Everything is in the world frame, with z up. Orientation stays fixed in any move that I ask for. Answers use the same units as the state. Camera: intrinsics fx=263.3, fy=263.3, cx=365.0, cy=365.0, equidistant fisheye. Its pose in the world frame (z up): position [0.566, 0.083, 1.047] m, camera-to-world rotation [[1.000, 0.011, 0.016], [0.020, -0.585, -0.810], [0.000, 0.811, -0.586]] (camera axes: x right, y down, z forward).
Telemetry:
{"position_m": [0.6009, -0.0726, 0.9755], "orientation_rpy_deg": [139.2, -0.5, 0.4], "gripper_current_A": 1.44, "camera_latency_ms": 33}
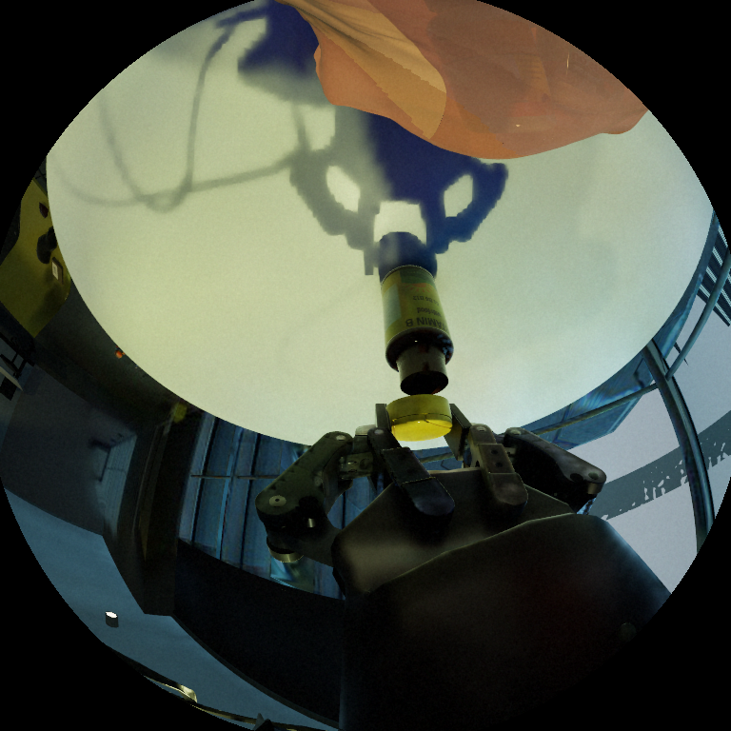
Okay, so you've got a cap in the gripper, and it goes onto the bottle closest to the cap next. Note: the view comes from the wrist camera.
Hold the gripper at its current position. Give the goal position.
[0.6009, -0.0726, 0.9755]
